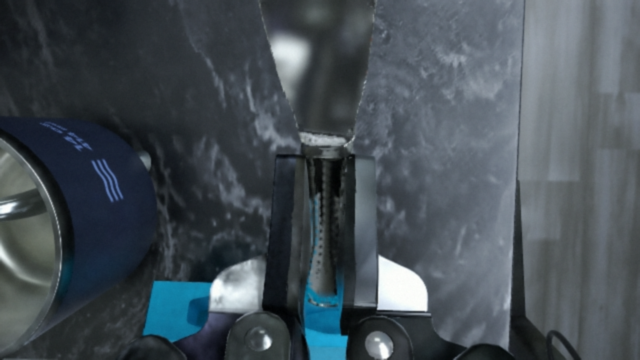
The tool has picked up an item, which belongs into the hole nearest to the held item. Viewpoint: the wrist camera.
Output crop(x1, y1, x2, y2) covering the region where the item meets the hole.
crop(250, 210, 400, 360)
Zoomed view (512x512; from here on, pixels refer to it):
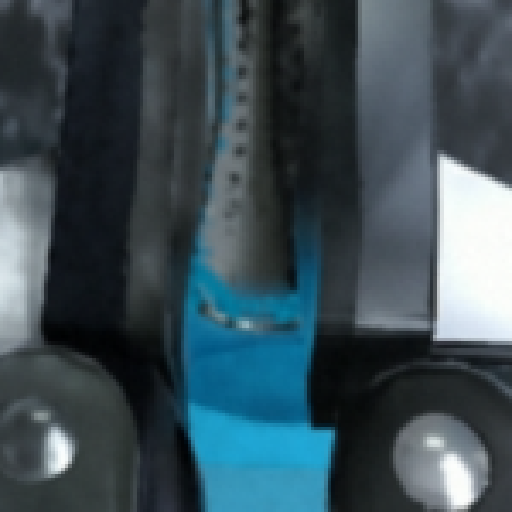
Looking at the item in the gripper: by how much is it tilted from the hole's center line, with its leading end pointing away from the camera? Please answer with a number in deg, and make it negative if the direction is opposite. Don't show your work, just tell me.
0
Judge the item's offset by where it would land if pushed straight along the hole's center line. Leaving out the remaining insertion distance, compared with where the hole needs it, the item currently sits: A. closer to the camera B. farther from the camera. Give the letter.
B
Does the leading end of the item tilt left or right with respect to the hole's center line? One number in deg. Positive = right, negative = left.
-1
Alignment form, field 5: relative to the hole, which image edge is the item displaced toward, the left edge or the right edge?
Left edge
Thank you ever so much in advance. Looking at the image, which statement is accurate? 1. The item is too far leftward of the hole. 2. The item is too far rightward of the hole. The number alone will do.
1
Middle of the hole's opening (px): (285, 362)
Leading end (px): (263, 305)
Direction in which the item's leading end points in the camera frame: [0.01, 0.51, 0.86]
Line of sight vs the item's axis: 18°
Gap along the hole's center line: 18 mm
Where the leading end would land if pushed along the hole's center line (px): (264, 350)
